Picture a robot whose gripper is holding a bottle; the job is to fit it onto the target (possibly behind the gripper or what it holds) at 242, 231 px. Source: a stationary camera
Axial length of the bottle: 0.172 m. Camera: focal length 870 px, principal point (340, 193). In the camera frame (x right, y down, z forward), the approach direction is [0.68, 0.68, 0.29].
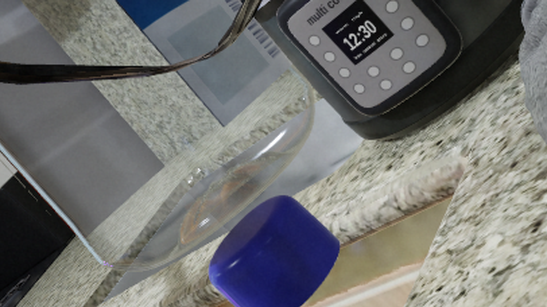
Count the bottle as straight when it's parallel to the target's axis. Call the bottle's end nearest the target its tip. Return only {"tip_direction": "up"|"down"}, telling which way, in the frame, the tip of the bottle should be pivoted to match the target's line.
{"tip_direction": "up"}

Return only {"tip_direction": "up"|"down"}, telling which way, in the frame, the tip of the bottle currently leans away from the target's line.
{"tip_direction": "down"}

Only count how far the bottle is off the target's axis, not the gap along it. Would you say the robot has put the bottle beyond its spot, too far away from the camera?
Yes

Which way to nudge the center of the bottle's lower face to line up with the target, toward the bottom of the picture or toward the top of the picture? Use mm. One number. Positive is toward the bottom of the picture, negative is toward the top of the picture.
4.2

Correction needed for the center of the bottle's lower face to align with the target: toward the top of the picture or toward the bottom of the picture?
Down

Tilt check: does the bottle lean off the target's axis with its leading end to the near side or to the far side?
Near side

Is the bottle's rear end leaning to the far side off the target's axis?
Yes
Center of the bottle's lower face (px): (235, 202)
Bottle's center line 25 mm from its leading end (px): (172, 129)
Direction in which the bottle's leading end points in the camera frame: [0.63, 0.76, 0.18]
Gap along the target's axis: 5.2 mm
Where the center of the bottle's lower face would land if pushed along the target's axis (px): (249, 215)
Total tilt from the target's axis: 8 degrees
